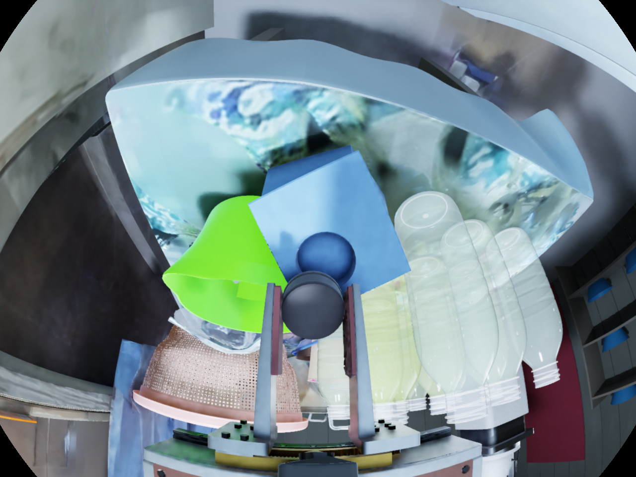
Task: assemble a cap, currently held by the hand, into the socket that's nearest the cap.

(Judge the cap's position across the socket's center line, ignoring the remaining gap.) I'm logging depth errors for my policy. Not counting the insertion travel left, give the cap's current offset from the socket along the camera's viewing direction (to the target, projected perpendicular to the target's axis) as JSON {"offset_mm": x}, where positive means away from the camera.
{"offset_mm": 21}
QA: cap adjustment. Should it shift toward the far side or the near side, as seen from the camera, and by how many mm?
Near side, 21 mm
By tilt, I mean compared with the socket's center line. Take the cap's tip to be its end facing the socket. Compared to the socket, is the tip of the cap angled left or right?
Left.
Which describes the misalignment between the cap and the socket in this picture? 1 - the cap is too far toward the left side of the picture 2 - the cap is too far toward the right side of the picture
1
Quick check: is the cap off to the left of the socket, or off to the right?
It's off to the left.
